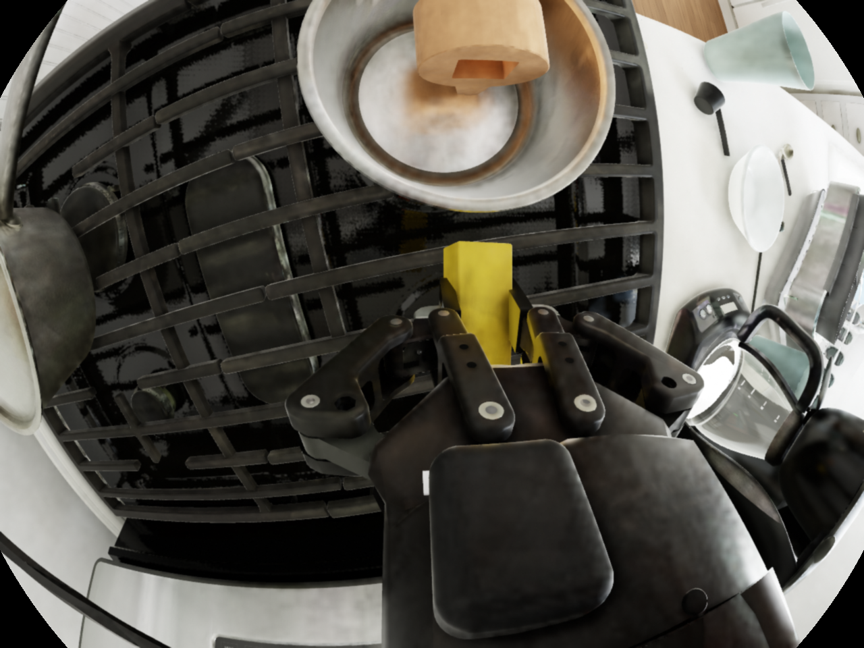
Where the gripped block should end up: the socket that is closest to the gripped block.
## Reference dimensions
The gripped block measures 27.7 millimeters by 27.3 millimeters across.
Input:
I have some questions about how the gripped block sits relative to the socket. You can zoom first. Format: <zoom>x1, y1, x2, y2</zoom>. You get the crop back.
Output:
<zoom>250, 0, 650, 400</zoom>
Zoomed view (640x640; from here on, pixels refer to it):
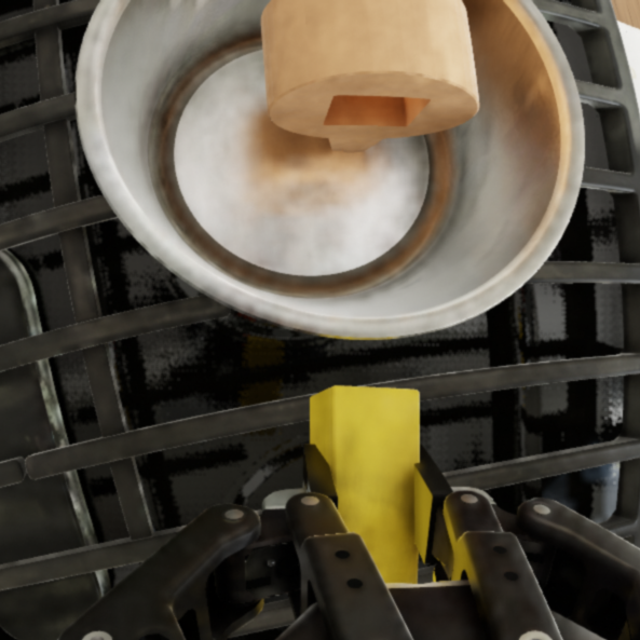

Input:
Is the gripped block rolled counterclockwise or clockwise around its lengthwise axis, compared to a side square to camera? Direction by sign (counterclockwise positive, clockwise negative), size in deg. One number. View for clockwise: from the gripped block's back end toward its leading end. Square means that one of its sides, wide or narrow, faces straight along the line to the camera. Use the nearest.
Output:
-20

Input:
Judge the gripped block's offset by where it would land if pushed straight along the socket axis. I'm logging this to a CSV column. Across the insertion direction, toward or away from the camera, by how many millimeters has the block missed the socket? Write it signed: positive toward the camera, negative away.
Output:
13

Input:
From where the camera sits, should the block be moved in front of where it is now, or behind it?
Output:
behind

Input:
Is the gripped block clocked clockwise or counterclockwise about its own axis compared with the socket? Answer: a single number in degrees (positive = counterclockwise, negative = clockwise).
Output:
-10

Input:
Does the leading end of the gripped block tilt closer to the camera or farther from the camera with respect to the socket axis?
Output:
farther

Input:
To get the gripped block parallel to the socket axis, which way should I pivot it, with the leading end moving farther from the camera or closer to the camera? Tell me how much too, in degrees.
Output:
closer, 17°

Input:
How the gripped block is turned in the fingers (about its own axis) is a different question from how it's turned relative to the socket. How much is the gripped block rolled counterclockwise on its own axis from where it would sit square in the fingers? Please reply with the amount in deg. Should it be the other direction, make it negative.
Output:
-10

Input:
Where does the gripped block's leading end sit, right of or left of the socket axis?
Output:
left
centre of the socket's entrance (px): (373,111)
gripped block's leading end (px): (361,392)
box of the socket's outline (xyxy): [322, 95, 431, 126]
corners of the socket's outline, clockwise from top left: (333,95), (431,99), (406,126), (322,125)
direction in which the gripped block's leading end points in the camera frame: [-0.01, -0.99, -0.11]
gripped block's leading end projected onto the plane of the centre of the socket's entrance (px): (343,100)
